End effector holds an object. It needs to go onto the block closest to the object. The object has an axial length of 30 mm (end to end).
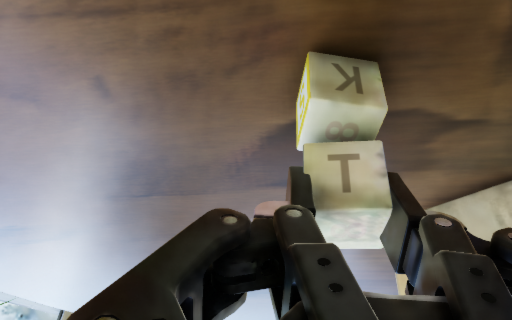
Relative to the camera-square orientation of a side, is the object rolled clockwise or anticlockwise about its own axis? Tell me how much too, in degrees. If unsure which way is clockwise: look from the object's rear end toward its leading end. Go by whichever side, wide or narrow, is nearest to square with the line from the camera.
5 degrees clockwise
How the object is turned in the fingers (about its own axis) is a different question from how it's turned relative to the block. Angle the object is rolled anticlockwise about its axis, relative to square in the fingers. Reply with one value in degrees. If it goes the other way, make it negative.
9
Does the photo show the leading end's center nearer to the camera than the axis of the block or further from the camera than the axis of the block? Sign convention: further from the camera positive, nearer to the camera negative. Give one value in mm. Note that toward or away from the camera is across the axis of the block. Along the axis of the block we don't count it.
16.2
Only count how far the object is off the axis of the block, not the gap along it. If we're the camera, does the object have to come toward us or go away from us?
toward us
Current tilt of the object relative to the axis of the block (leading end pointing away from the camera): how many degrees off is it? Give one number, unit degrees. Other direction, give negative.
-4
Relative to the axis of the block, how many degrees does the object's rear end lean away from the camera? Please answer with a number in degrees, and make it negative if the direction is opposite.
4
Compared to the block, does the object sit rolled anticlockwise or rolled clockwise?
Anticlockwise
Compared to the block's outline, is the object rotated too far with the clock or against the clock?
against
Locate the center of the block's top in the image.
[339, 131]
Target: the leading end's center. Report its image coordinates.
[340, 164]
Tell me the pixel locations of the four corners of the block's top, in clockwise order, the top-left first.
[309, 97], [390, 108], [366, 161], [295, 152]
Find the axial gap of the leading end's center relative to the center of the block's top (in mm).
2.7
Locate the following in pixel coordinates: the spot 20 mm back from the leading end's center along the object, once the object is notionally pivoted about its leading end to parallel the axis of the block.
[343, 204]
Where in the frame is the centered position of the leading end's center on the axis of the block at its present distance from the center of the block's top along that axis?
[340, 136]
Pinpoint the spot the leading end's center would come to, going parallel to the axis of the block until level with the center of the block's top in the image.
[340, 159]
